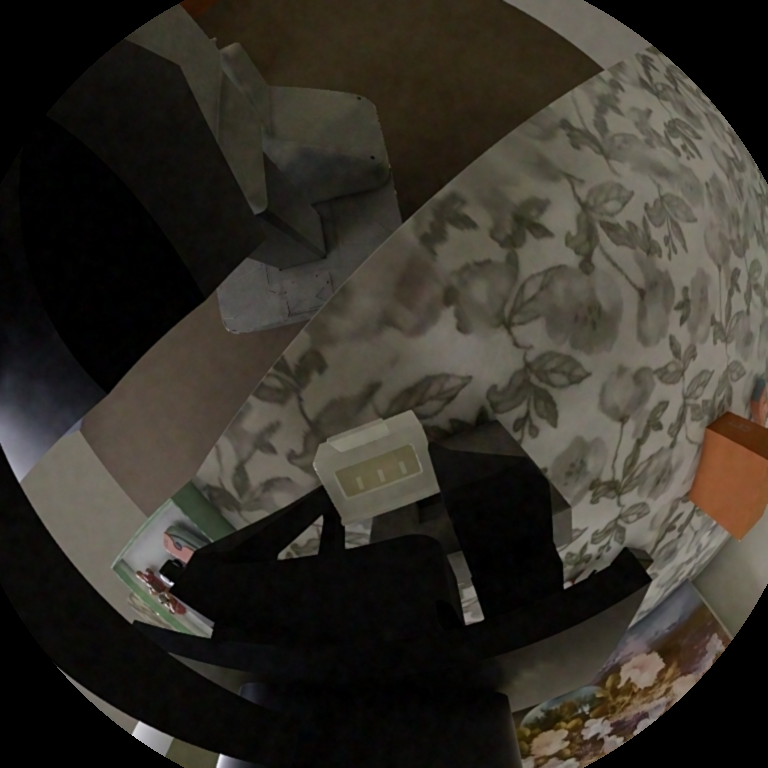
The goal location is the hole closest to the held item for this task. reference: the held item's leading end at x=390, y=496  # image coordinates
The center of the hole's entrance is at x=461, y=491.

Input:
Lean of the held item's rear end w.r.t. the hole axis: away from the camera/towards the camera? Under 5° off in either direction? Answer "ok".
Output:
ok
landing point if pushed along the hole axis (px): x=399, y=515
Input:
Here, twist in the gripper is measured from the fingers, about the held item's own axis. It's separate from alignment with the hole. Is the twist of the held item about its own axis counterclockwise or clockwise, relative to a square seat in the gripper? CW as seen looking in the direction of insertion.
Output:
counterclockwise
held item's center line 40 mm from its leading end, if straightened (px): x=357, y=422
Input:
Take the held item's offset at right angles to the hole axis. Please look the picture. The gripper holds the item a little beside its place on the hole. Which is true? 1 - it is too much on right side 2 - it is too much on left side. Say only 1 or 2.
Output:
2
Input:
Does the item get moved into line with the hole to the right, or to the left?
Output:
right
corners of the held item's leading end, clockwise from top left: x=344, y=499, x=432, y=467, x=445, y=490, x=342, y=526
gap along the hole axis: 0.013 m
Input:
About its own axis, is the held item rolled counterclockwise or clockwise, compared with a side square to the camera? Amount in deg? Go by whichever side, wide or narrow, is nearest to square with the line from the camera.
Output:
clockwise, 7°
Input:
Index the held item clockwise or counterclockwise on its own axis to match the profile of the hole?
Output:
clockwise
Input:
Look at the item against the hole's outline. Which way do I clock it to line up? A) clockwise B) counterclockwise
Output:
A
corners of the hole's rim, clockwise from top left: x=410, y=492, x=502, y=460, x=521, y=488, x=411, y=525
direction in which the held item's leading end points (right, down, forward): [0.35, 0.92, 0.19]
